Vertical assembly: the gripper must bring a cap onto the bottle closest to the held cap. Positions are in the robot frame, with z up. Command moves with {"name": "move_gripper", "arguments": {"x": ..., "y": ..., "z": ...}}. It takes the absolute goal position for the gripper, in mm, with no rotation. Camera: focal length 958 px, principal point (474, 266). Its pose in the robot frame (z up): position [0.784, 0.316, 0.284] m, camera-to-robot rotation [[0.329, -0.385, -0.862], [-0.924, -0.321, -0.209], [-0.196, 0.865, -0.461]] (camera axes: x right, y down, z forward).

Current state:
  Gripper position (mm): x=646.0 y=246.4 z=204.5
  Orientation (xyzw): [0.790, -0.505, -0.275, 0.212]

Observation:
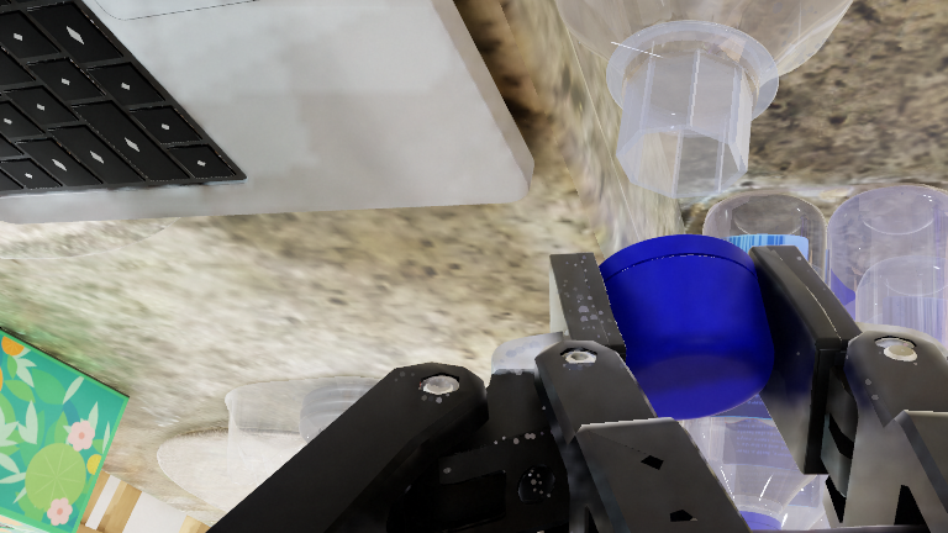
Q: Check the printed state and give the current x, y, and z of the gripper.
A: x=646.0 y=246.4 z=204.5

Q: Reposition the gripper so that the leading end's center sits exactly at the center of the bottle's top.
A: {"name": "move_gripper", "arguments": {"x": 647.5, "y": 247.8, "z": 180.1}}

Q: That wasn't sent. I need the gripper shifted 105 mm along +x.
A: {"name": "move_gripper", "arguments": {"x": 751.0, "y": 246.4, "z": 204.5}}
